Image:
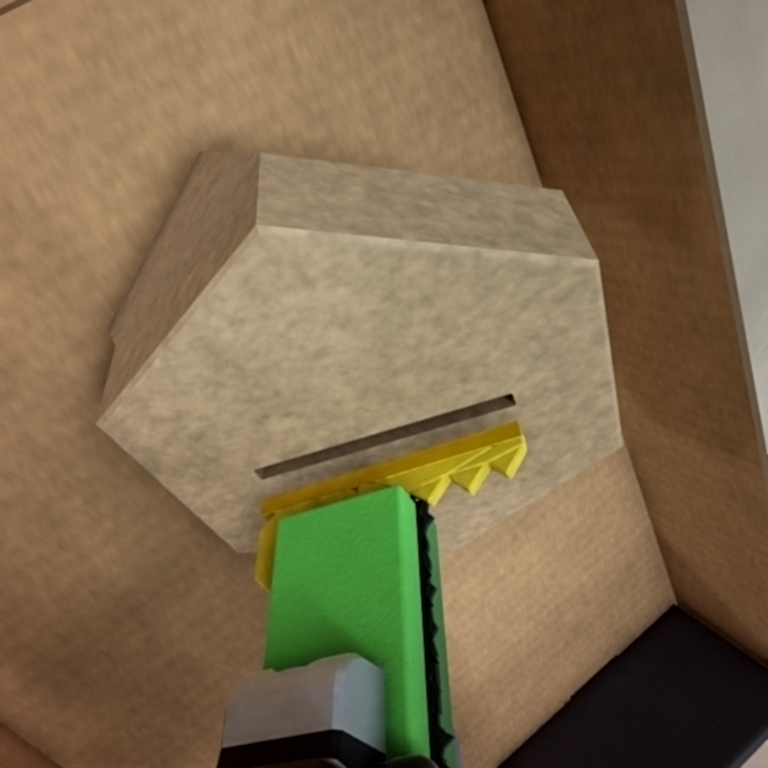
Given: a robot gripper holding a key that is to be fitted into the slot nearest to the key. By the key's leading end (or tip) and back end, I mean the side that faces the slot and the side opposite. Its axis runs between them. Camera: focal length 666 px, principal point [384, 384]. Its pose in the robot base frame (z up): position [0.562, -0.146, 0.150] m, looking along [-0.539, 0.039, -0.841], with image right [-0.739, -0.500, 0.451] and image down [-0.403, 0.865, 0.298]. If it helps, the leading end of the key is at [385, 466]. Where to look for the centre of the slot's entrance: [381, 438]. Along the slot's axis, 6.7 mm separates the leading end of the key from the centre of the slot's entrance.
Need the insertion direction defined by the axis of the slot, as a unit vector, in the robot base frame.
[0.00, -0.56, -0.83]
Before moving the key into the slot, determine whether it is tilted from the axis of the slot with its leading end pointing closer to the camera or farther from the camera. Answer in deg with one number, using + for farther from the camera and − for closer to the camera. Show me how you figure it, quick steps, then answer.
Leading end at [385, 466]
10 mm back along its center line: [387, 514]
If it were straight, that would be at [390, 514]
The difference has a component of 0.4 px closer to the camera
At about 3.19 px/mm, that's 0.4 / 3.19 = 0.1 mm
Its back end leans asin(0.1 / 10) = 1° that way, so its leading end points farther from the camera
Final answer: 1
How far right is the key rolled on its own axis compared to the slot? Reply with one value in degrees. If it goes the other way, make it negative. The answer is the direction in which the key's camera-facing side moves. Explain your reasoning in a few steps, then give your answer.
Across its leading end, its midline runs from [265, 503] to [520, 424]
Matched to the slot, that would run from [258, 496] to [524, 433]
So it's rolled about 6° left
Final answer: -6
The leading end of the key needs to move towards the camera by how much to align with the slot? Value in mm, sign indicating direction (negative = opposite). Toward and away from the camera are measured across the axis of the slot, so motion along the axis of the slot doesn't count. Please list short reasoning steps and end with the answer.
Leading end at [385, 466], slot at [381, 438]
Gap along the axis ≈ 6.7 mm
Pushed straight in, it lands at [381, 436]
Its miss has a component of 1.5 px closer to the camera
Scale that way ≈ 3.36 px/mm
Offset = 1.5 / 3.36 = 0.4 mm
Final answer: -0.4
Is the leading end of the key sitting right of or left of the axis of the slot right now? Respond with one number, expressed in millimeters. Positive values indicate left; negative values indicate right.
-0.1
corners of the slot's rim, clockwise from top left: [252, 470], [512, 392], [516, 405], [261, 480]
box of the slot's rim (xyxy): [252, 392, 516, 480]
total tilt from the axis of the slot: 4°
